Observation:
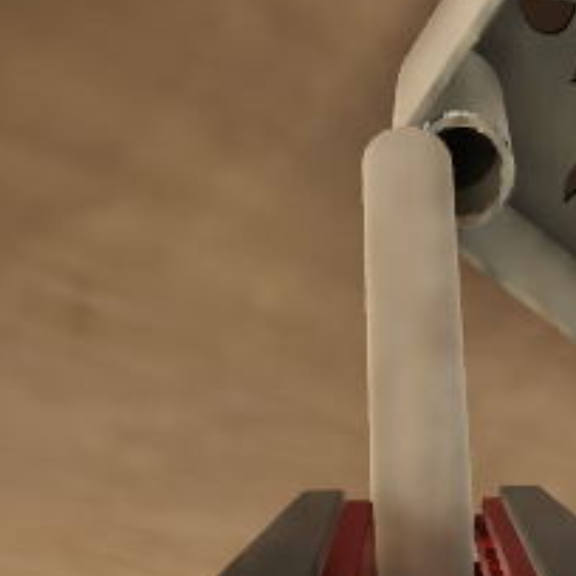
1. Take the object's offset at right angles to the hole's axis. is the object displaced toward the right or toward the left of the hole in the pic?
toward the left
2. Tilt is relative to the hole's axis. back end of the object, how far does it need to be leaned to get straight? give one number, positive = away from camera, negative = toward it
-20°
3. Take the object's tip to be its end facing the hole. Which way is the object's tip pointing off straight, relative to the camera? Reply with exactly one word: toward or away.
toward
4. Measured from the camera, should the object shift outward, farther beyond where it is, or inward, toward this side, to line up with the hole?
Outward
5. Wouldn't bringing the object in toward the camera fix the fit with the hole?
No
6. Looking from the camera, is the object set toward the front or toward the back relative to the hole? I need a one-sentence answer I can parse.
It is set toward the front.
